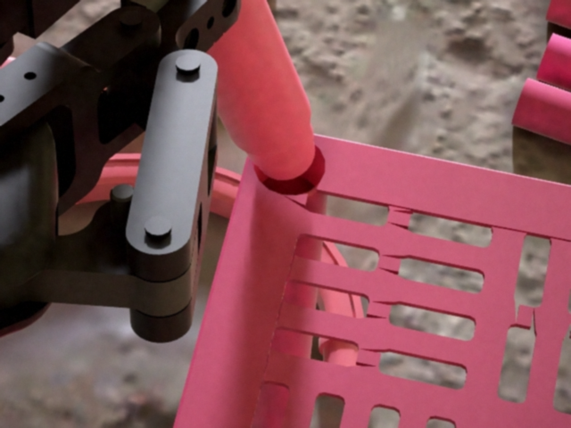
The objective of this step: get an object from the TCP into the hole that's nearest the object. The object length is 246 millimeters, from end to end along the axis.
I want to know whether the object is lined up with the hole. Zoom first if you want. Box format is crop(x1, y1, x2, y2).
crop(160, 0, 450, 290)
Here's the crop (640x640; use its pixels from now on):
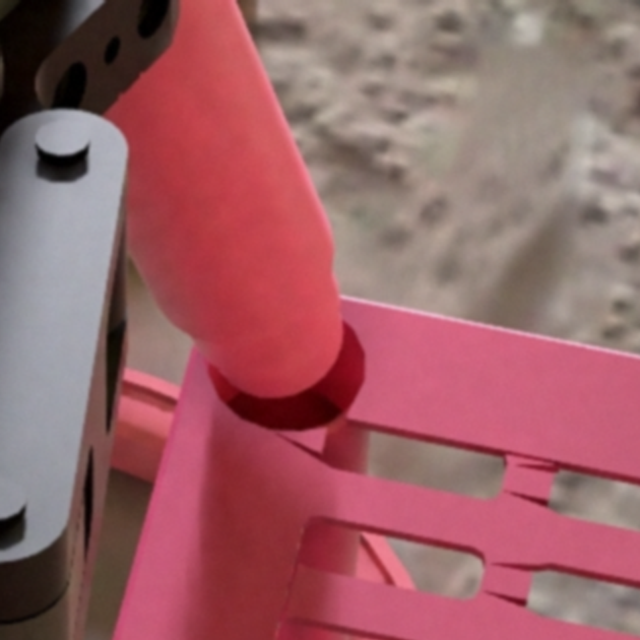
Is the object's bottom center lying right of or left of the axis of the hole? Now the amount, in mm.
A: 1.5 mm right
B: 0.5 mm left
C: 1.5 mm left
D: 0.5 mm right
C
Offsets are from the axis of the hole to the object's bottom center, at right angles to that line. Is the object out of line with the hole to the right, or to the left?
left
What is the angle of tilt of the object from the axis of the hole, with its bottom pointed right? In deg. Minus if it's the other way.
+13
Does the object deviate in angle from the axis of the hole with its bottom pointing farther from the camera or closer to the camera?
farther
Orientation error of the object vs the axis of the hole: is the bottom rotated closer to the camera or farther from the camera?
farther
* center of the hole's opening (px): [286, 364]
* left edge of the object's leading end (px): [212, 338]
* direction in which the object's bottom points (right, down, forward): [0.20, 0.38, 0.90]
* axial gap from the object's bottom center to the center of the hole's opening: 5.5 mm
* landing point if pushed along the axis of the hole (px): [276, 358]
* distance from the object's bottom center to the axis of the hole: 1.7 mm
